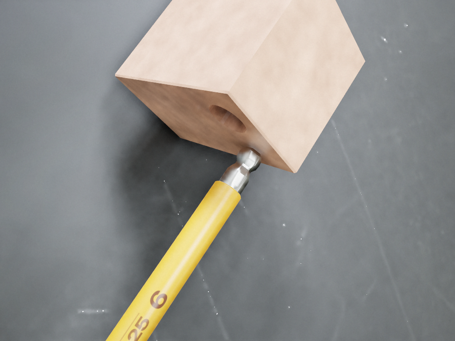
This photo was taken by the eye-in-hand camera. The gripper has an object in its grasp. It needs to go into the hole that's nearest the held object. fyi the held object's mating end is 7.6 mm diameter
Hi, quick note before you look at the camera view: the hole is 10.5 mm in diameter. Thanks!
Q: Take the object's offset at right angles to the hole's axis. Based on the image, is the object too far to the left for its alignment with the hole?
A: No
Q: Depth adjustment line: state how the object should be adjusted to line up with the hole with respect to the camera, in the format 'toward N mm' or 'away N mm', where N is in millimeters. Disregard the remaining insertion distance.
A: toward 8.2 mm
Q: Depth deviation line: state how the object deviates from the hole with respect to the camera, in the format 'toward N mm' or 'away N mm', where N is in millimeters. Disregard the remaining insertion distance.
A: away 8.2 mm
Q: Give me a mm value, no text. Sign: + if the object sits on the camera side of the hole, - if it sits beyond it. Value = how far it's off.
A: -8.2
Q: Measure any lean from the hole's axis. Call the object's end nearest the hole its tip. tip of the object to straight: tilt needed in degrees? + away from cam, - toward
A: -2°
